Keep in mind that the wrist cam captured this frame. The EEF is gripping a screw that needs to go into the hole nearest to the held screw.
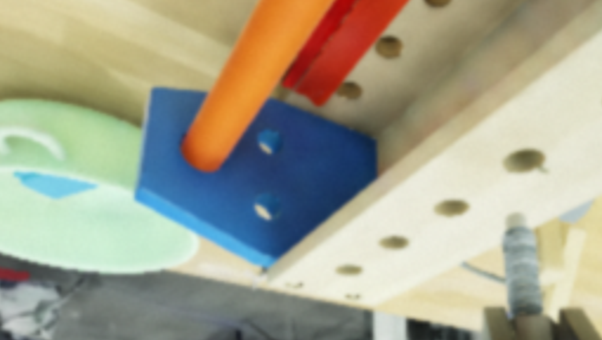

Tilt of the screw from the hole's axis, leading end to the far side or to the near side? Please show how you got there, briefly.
If it were straight, the screw would be seen about 64° from end-on
It's seen about 55° from end-on
Its tail end leans 64 - 55 = 9° to the near side, so its leading end points to the far side
So: Far side
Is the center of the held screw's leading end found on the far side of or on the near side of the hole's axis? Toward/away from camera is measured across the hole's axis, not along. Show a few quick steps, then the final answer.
Leading end at [515, 218], hole at [524, 161]
Gap along the axis ≈ 18.5 mm
Pushed straight in, it lands at [511, 170]
Its miss has a component of 6.8 px to the far side
Scale that way ≈ 1.53 px/mm
Offset = 6.8 / 1.53 = 4.4 mm
So: Far side
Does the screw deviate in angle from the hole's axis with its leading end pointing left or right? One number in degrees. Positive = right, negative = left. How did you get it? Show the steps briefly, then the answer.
Leading end at [515, 218]
30 mm back along its center line: [524, 295]
If it were straight, that would be at [523, 300]
The difference has a component of 1.8 px right
At about 3.13 px/mm, that's 1.8 / 3.13 = 0.6 mm
Its tail end leans asin(0.6 / 30) = 1° that way, so its leading end points left
So: -1
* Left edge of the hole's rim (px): [502, 164]
